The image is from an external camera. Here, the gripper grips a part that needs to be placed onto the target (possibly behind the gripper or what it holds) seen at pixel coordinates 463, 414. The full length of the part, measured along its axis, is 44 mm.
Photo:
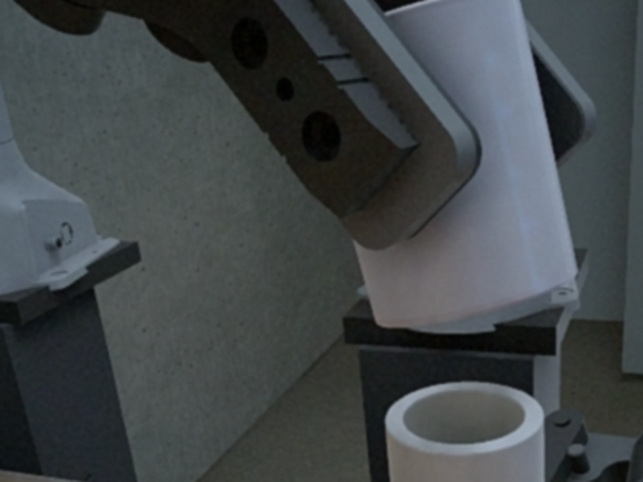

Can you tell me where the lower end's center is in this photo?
[475, 298]

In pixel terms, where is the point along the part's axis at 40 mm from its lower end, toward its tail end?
[415, 51]

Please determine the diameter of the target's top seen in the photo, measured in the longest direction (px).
160 px

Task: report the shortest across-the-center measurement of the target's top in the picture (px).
72 px

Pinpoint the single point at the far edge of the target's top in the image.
[462, 380]

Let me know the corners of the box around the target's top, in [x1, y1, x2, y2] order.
[385, 380, 544, 453]

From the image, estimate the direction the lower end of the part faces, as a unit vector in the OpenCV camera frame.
[0.26, 0.94, 0.20]

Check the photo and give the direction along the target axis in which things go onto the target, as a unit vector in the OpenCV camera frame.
[0.08, 0.91, 0.41]

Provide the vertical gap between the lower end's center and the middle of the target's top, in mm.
19.1 mm

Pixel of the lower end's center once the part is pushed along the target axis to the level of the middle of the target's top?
[478, 401]

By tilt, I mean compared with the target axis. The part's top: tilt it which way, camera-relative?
Toward the camera.

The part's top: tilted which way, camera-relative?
Away from the camera.

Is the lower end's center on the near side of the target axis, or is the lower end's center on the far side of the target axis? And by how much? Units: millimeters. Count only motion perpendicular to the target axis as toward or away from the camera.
Far side, 4.7 mm

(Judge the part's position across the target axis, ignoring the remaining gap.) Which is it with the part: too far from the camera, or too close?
Too far from the camera, 4.7 mm.

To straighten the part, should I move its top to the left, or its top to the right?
Top to the right
